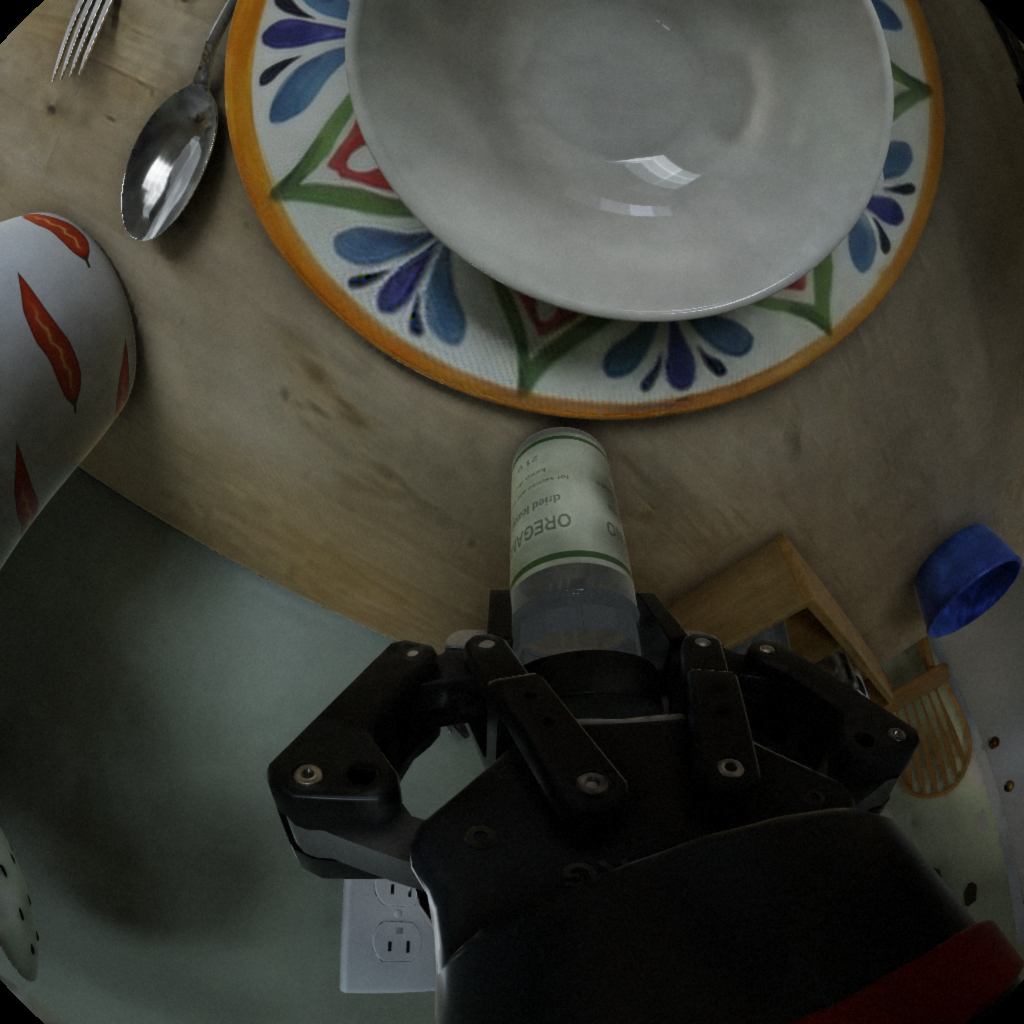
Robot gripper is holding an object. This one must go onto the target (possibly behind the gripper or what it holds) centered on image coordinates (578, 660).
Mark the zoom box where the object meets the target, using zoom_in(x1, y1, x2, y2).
zoom_in(430, 540, 710, 820)
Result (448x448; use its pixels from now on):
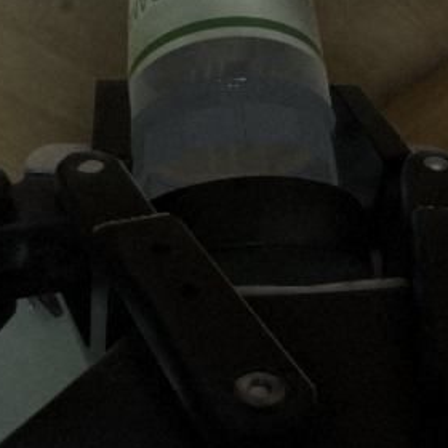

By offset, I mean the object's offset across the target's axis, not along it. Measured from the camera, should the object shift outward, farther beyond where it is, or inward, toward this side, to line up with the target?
Outward

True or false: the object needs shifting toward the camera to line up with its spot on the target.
False

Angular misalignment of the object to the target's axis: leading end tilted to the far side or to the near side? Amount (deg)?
0°

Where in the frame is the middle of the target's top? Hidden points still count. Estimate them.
(236, 192)

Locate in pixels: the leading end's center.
(241, 236)

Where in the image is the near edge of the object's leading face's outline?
(236, 175)

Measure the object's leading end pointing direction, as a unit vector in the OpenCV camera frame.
[-0.01, -0.69, 0.72]

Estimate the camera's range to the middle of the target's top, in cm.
16.5 cm

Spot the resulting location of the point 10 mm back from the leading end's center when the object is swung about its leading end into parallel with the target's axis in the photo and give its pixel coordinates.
(245, 281)

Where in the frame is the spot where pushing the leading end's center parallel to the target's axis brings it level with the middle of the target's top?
(236, 186)
